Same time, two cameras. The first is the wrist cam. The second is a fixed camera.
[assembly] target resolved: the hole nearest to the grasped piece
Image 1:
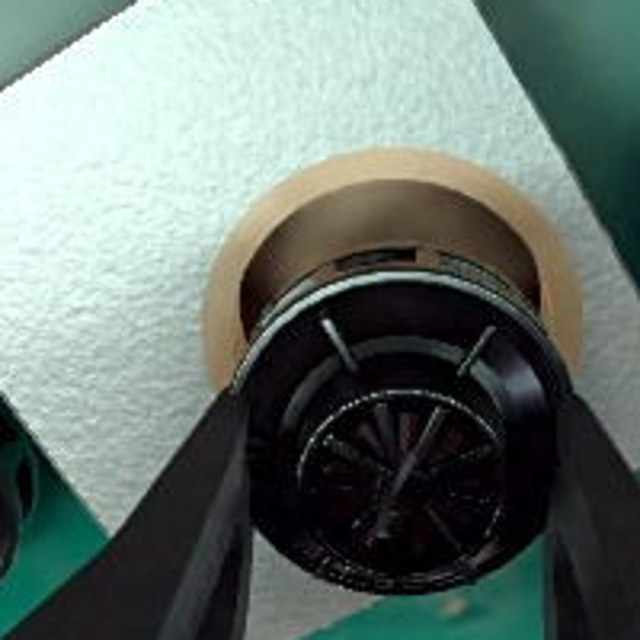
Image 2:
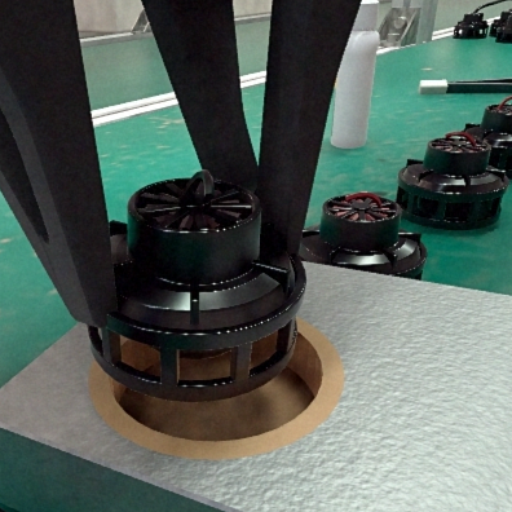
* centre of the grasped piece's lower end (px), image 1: (399, 397)
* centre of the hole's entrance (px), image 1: (392, 335)
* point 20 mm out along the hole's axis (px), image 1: (397, 407)
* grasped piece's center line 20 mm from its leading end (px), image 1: (402, 464)
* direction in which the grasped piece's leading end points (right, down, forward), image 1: [0.05, -0.22, 0.97]
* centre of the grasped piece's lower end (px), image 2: (192, 330)
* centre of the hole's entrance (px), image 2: (214, 364)
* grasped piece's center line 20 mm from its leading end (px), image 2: (193, 235)
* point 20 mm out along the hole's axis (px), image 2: (211, 268)
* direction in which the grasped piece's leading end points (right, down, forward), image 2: [-0.02, 0.81, 0.58]
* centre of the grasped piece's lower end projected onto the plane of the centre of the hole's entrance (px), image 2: (193, 350)
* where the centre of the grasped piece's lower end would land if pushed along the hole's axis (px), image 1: (398, 381)
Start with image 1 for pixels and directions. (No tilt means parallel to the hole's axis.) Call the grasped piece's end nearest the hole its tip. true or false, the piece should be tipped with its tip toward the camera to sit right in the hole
true
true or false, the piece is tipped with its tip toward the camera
false
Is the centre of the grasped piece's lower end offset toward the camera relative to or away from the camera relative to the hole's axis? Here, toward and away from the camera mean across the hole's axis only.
away
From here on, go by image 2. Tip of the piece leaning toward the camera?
No
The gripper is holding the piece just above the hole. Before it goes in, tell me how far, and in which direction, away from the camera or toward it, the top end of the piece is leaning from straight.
3.6 degrees, toward the camera
